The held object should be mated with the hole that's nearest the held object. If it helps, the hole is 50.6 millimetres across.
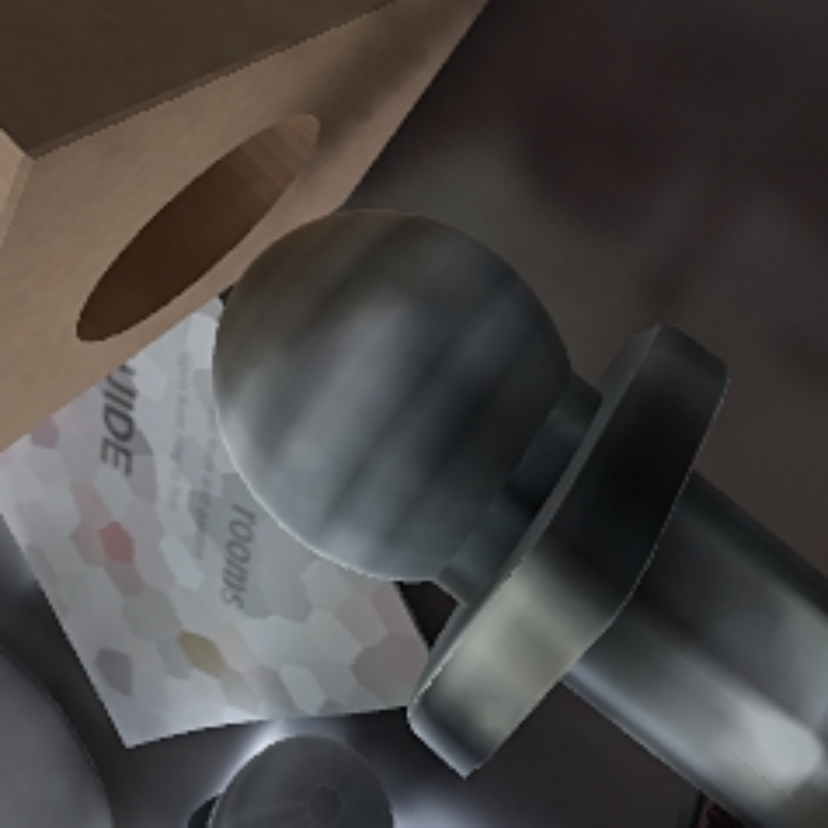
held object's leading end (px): (254, 271)
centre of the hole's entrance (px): (207, 227)
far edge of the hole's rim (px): (230, 251)
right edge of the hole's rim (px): (318, 123)
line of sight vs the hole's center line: 76°
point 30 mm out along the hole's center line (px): (335, 358)
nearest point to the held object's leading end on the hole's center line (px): (245, 266)
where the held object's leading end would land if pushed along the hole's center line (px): (218, 235)

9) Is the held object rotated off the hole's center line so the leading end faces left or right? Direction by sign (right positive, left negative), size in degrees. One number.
-6

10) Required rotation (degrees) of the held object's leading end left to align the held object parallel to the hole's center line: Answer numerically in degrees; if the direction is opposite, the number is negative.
-6

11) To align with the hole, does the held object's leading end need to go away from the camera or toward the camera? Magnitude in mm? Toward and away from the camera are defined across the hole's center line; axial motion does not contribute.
Can't tell exactly from this view: somewhere between 14 mm toward and 3 mm toward. A closer look or another angle would help.

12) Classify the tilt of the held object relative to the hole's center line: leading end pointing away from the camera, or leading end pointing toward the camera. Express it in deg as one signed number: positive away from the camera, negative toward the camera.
+7
